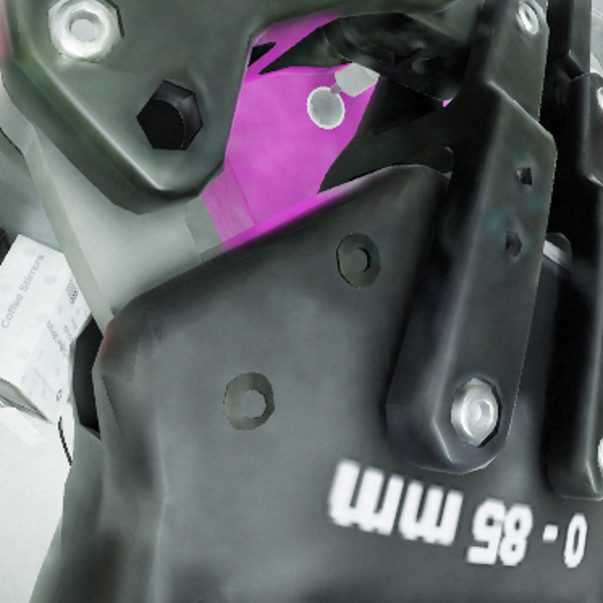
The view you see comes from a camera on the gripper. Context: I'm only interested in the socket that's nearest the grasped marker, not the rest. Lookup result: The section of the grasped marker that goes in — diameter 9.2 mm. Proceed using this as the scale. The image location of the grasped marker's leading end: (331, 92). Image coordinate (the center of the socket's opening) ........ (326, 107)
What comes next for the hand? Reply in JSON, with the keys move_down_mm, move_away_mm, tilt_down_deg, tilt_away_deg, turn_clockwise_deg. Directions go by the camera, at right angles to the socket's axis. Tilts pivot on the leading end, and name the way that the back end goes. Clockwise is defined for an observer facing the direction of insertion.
{"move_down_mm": 3.3, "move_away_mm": 3.0, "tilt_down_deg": 6, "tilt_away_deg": -17, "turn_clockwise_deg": 0}
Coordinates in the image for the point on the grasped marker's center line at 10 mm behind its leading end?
(355, 75)
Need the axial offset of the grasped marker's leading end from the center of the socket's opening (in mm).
10.9 mm
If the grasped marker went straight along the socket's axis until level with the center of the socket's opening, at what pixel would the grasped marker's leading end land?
(313, 101)
